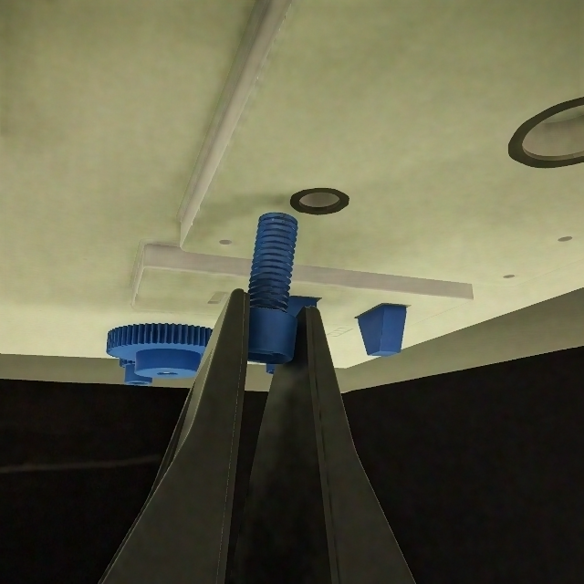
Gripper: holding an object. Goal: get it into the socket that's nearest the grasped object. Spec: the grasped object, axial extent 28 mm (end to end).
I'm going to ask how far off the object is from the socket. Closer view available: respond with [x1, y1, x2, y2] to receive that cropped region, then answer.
[150, 120, 380, 350]
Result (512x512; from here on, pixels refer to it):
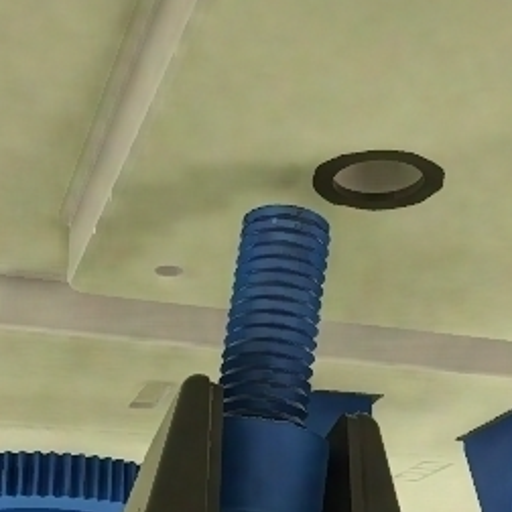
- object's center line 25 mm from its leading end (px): [253, 488]
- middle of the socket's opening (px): [378, 181]

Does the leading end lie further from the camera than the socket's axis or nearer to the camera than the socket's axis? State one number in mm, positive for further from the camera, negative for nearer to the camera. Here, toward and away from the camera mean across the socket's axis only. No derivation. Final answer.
-3.9

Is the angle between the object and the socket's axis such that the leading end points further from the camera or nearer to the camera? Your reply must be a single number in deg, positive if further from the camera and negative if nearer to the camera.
2
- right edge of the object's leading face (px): [332, 228]
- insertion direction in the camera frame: [-0.02, -0.96, 0.29]
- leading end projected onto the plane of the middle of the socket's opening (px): [286, 164]
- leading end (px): [287, 224]
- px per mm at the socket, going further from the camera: 4.7

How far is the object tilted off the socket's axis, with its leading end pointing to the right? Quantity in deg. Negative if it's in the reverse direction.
7

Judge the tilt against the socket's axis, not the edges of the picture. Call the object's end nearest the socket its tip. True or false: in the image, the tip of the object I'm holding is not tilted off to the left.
True
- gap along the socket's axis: 6.1 mm
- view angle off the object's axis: 64°

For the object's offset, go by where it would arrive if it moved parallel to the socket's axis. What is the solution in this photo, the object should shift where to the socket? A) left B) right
B

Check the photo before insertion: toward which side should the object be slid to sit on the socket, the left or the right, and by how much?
The right, 8.7 mm
